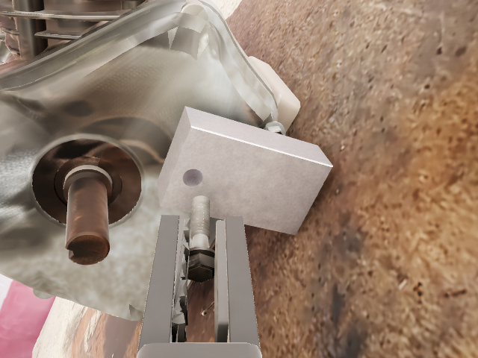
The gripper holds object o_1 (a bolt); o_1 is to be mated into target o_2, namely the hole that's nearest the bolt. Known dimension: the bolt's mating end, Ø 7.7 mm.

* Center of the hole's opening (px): (192, 177)
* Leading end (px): (200, 201)
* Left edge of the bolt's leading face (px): (192, 202)
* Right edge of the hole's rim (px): (202, 175)
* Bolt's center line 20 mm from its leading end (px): (200, 238)
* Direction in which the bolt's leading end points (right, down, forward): [-0.04, -0.70, 0.71]
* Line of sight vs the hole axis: 32°
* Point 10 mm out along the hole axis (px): (195, 189)
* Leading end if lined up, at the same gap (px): (199, 202)
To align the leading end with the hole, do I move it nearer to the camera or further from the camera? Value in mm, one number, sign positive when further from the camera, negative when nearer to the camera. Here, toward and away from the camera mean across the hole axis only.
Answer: 0.1
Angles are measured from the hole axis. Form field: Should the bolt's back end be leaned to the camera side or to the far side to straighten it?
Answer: The back end should be leaned 12° to the camera side.
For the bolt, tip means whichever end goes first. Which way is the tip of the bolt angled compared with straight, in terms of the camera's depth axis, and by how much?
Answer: Toward the camera, 12°
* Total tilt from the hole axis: 16°
